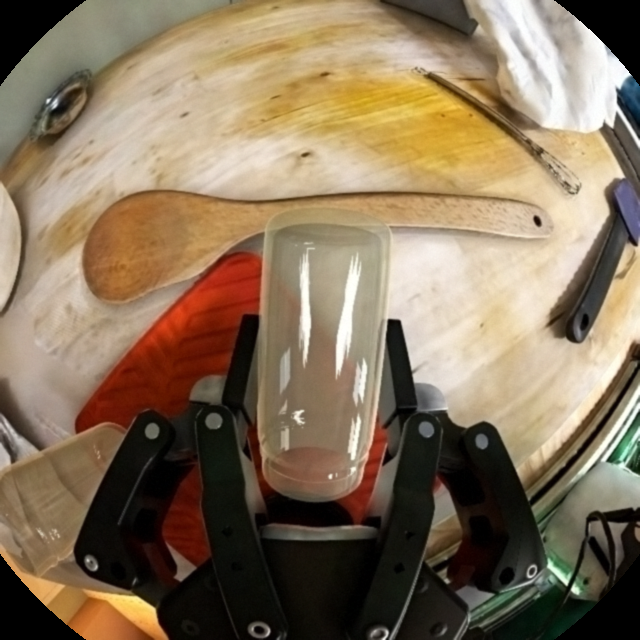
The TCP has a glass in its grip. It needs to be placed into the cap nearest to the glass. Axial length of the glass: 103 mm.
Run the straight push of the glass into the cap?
Not yet. Swing the glass's rear end 5° right and 8° away from the camera, pivoting on its leading end. Then guide it straight in.
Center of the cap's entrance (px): (303, 517)
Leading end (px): (312, 469)
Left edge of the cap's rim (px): (255, 507)
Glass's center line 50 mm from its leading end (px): (320, 363)
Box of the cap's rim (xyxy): [253, 491, 352, 551]
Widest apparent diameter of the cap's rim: 99 px
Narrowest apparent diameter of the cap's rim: 58 px
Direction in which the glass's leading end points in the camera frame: [-0.07, 0.99, 0.10]
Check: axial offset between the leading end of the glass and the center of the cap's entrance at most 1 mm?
No
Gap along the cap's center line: 30 mm
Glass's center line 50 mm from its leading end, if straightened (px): (331, 361)
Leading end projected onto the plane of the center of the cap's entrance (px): (303, 518)
